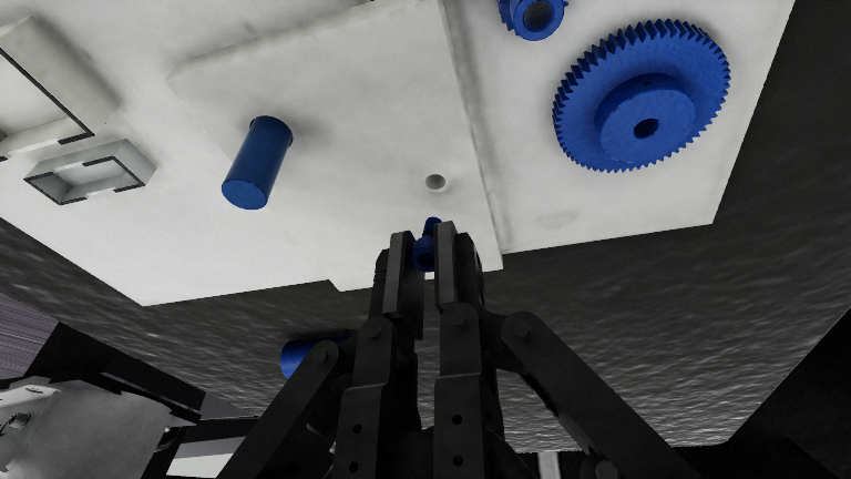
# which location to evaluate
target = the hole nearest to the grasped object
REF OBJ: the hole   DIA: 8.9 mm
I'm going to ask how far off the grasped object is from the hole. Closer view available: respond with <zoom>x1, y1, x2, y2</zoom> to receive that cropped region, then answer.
<zoom>340, 140, 520, 320</zoom>
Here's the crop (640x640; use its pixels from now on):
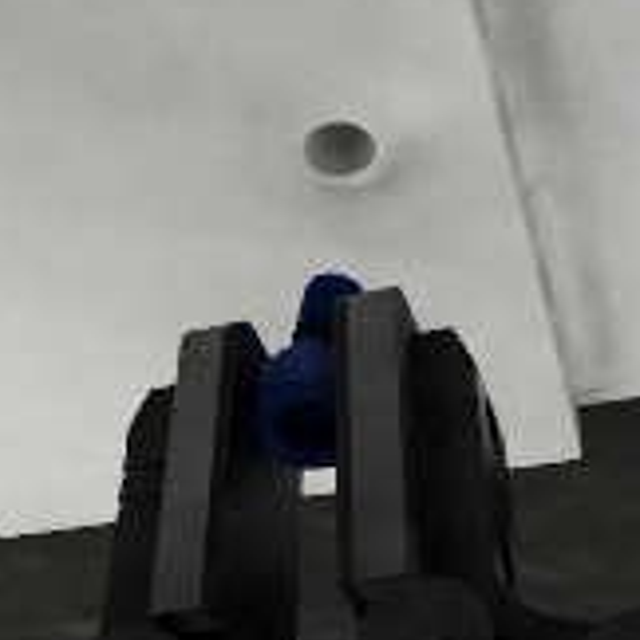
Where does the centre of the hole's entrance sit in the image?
[339, 150]
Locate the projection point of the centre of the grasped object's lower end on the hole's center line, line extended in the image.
[336, 268]
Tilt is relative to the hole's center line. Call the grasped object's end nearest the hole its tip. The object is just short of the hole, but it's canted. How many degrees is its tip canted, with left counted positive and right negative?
-6°
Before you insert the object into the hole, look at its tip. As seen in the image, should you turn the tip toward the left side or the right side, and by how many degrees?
The left side, 6 degrees
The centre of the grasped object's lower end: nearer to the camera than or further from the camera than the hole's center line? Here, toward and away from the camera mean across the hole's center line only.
Further
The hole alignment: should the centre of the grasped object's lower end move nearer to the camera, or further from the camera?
Nearer
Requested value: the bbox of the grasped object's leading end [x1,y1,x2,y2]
[303, 270, 367, 325]
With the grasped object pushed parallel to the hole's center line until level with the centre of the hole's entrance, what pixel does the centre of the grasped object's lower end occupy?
[337, 181]
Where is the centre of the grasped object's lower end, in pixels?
[335, 298]
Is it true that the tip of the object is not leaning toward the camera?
Yes
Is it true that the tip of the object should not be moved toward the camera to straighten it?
No
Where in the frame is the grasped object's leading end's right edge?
[368, 300]
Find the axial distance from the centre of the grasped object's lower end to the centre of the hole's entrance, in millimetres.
20.2 mm
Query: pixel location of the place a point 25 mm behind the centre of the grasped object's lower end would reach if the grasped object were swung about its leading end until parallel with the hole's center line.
[331, 467]
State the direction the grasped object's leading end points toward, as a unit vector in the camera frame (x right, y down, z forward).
[0.13, -0.55, 0.83]
